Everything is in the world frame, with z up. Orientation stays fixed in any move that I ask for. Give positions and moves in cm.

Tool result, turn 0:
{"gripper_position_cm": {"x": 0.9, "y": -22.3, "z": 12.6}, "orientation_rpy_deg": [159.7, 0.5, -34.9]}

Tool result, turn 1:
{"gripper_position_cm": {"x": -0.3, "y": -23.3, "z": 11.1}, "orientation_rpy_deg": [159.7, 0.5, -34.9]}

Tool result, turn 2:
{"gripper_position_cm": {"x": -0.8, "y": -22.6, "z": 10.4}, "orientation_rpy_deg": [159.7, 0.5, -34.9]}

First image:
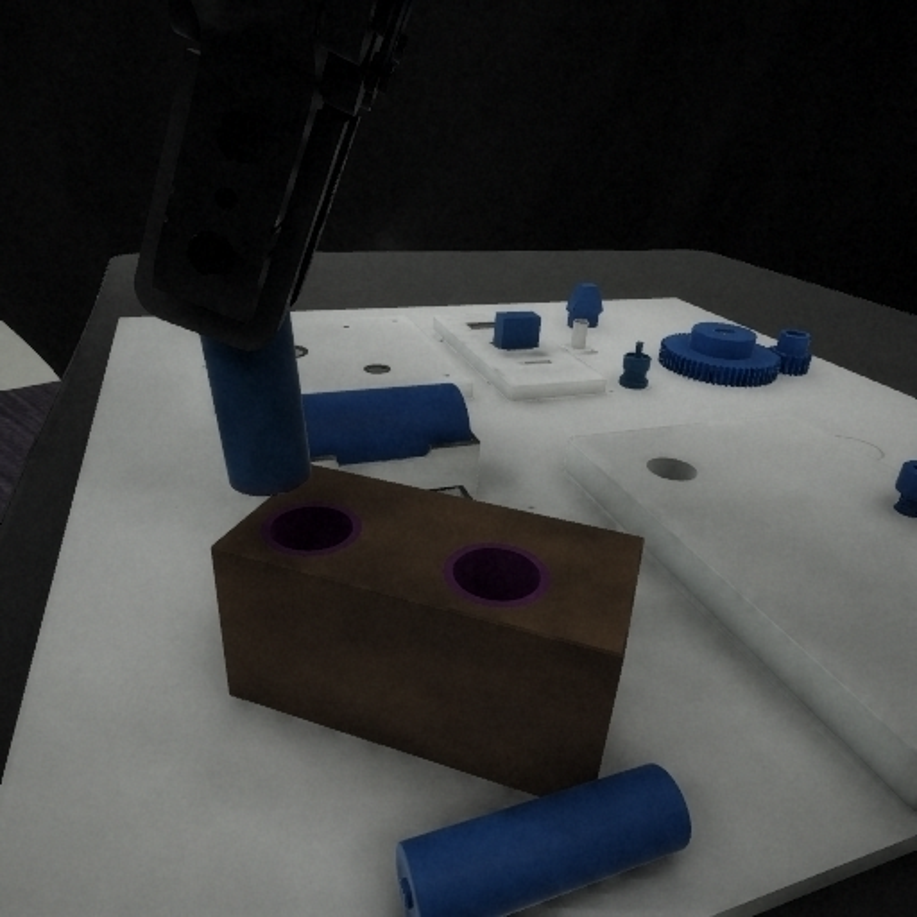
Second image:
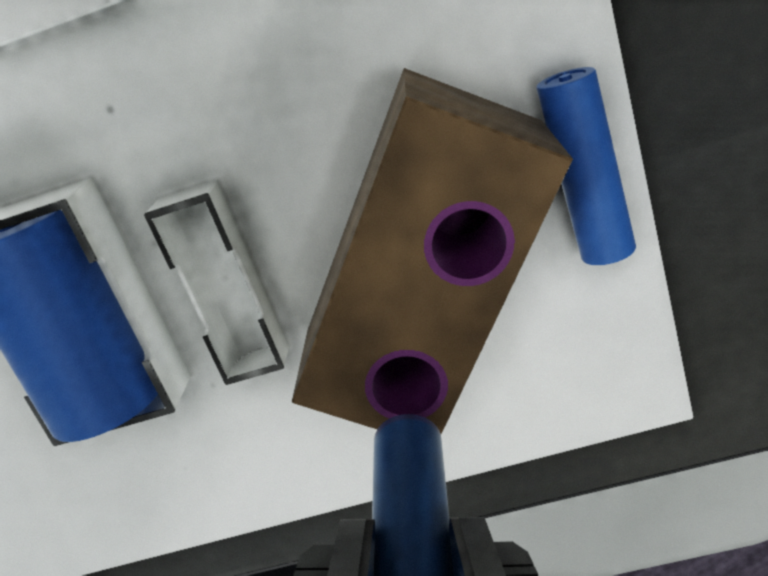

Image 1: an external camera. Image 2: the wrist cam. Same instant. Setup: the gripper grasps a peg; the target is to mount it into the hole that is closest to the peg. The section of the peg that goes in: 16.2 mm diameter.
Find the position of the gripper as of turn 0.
{"x": 0.9, "y": -22.3, "z": 12.6}
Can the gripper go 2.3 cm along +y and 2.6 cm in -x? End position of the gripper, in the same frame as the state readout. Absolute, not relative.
{"x": -3.4, "y": -20.3, "z": 10.4}
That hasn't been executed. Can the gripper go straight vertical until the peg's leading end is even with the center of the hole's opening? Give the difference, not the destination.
{"x": 0.0, "y": 0.0, "z": -1.2}
